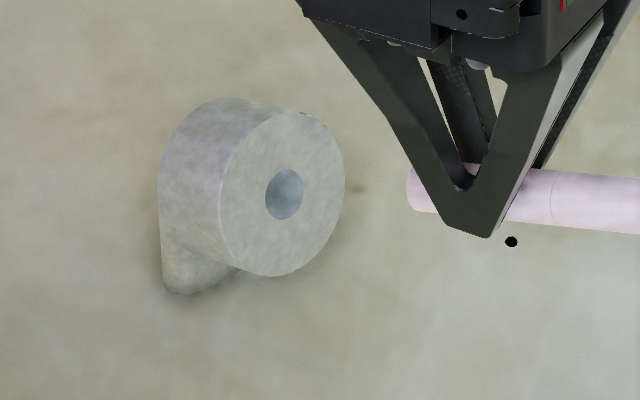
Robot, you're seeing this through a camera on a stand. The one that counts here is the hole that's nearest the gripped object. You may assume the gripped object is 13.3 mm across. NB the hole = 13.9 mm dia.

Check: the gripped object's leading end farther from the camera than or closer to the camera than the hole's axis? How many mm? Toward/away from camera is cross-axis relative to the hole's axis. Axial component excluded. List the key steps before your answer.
Leading end at (419, 185), hole at (284, 194)
Gap along the axis ≈ 41.6 mm
Pushed straight in, it lands at (310, 157)
Its miss has a component of 15.9 px farther from the camera
Scale that way ≈ 2.68 px/mm
Offset = 15.9 / 2.68 = 5.9 mm
=> Farther, 5.9 mm
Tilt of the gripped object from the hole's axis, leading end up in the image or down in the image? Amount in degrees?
Down, 7°
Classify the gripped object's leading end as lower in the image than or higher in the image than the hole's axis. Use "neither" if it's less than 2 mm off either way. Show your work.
Leading end at (419, 185), hole at (284, 194)
Gap along the axis ≈ 41.6 mm
Pushed straight in, it lands at (310, 157)
Its miss has a component of 42.2 px up in the image
Scale that way ≈ 3.68 px/mm
Offset = 42.2 / 3.68 = 11.5 mm
=> Higher
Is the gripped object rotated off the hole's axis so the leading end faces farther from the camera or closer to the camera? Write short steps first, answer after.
If it were straight, the gripped object would be seen about 47° from end-on
It's seen about 57° from end-on
Its tail end leans 57 - 47 = 10° farther from the camera, so its leading end points closer to the camera
=> Closer
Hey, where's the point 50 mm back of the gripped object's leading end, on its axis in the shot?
(594, 201)
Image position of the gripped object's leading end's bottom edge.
(415, 210)
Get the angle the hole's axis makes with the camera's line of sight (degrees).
43°
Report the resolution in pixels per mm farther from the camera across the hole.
2.7
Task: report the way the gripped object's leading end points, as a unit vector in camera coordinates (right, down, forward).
[-0.80, -0.08, 0.59]
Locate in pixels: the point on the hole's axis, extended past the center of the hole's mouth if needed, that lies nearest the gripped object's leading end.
(392, 224)
